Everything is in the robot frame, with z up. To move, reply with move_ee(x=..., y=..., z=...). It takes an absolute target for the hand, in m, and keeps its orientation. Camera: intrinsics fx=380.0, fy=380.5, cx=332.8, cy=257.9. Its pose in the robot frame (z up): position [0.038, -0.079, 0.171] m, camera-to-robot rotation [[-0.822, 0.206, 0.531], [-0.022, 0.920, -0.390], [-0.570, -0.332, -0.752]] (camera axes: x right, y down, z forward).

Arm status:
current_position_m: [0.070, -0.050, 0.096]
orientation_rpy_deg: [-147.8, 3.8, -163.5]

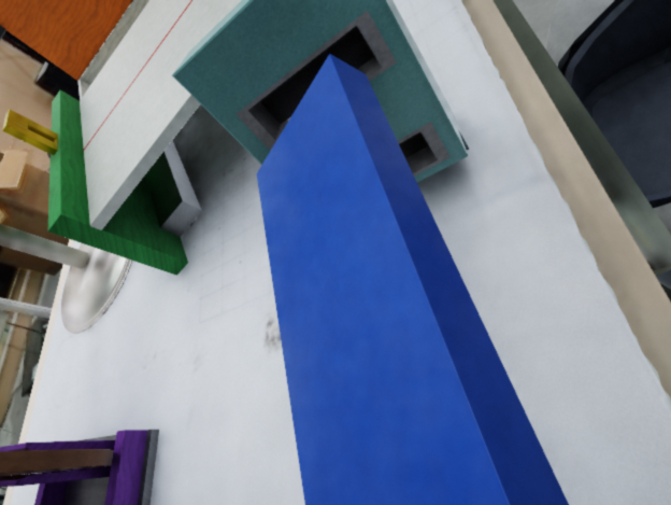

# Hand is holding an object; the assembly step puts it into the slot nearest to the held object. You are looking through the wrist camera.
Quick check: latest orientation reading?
[-147.8, 3.8, -163.5]
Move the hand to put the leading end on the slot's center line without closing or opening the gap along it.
move_ee(x=0.070, y=-0.050, z=0.096)
